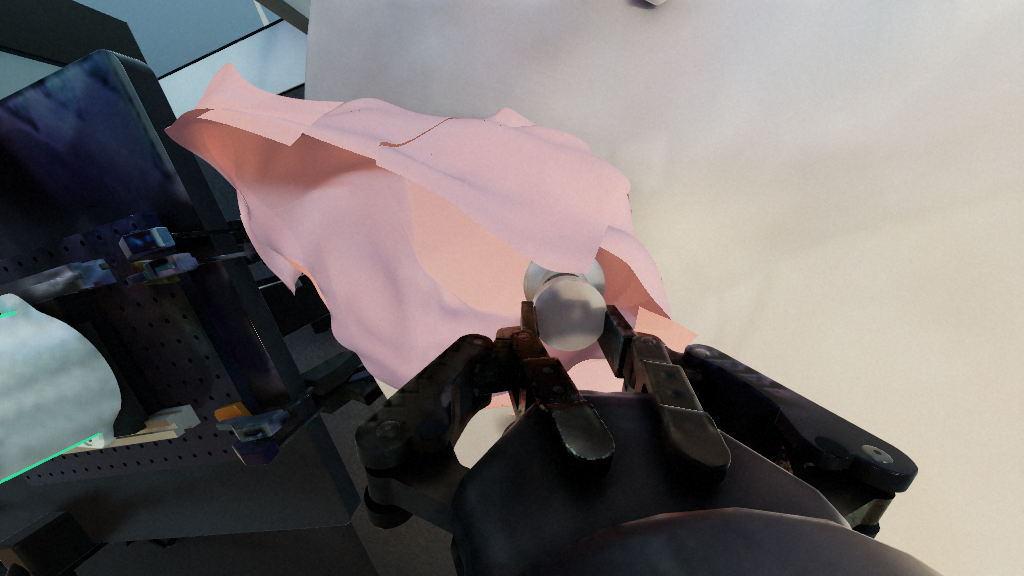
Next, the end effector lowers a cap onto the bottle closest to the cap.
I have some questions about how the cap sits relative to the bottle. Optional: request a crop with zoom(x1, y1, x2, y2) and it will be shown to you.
zoom(500, 240, 630, 370)
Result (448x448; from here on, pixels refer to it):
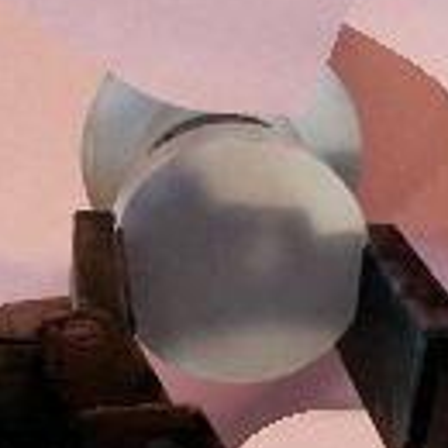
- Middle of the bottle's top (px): (222, 197)
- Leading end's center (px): (229, 241)
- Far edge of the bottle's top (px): (232, 279)
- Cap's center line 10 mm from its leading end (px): (237, 260)
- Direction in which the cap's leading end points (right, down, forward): [0.05, -0.22, 0.97]
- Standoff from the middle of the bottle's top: 0.0156 m
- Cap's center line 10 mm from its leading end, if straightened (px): (232, 263)
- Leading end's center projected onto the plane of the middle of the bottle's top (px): (226, 211)

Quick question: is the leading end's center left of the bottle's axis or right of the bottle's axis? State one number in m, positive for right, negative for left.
0.0003

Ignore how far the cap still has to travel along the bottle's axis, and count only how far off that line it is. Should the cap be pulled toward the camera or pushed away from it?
pulled

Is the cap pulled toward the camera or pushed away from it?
pushed
